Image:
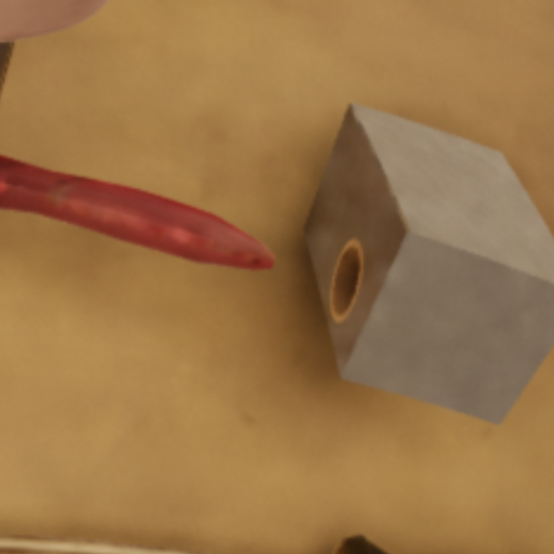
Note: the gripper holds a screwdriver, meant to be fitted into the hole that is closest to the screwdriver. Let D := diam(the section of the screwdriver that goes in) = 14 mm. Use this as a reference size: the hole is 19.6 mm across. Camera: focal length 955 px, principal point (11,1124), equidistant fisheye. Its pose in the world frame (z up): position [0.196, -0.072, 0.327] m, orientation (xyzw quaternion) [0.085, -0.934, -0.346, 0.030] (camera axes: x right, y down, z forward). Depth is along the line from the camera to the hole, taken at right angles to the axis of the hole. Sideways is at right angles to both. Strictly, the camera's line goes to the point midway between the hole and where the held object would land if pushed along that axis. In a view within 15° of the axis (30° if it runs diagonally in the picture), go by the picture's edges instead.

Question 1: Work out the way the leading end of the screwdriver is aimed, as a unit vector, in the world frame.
[-0.99, 0.05, -0.10]
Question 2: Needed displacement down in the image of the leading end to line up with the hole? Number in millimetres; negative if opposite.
0
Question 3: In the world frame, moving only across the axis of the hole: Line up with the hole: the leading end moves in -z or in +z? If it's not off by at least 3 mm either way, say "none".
none
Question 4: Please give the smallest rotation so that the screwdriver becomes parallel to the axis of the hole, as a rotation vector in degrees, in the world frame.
[-1, 6, 8]
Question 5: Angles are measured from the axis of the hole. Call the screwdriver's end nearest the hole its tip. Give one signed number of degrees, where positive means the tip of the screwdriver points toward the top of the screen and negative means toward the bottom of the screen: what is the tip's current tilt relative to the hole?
-9.5
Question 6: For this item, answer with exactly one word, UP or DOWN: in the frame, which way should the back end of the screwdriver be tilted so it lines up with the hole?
DOWN
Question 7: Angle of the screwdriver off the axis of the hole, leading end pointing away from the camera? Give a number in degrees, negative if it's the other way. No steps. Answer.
+3.8
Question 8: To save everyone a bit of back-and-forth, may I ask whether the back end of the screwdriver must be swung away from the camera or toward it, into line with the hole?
Away
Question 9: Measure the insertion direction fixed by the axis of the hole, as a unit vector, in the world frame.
[-1.00, -0.10, 0.00]
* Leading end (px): (272,262)
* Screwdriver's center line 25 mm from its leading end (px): (171,227)
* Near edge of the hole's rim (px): (357,283)
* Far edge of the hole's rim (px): (335,277)
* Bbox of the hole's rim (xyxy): [332, 245, 359, 316]
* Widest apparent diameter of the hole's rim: 71 px
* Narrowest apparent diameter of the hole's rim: 23 px
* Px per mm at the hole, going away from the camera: 1.2
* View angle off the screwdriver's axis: 74.1°
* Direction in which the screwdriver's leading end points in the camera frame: [0.97, 0.11, 0.22]
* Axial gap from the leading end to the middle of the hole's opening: 18 mm
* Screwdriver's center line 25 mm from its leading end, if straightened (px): (166,242)
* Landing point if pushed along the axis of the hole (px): (345,280)
